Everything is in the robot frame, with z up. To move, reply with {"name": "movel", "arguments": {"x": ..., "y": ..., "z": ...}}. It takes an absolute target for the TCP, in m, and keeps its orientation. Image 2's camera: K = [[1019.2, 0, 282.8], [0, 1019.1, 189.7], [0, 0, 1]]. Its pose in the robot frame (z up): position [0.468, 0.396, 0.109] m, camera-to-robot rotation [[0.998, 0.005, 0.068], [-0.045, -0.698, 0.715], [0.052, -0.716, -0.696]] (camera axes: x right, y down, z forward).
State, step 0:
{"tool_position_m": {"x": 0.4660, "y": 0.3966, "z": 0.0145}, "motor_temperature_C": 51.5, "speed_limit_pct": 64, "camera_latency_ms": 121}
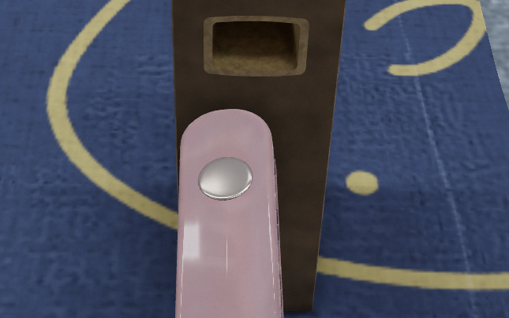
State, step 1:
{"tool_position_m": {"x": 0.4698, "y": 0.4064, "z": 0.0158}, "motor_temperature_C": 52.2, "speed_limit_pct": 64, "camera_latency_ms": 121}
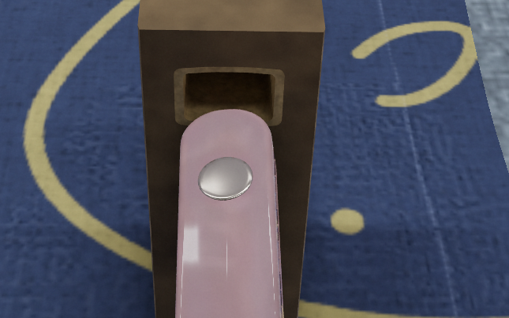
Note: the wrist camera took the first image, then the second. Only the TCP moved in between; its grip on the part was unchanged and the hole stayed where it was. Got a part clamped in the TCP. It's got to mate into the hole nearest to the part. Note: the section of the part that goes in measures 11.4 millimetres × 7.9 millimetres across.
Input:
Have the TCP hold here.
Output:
{"name": "movel", "arguments": {"x": 0.4698, "y": 0.4064, "z": 0.0158}}
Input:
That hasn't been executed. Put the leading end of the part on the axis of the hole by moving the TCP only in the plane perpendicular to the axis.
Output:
{"name": "movel", "arguments": {"x": 0.4699, "y": 0.4064, "z": 0.0141}}
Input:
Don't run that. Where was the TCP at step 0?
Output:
{"x": 0.4660, "y": 0.3966, "z": 0.0145}
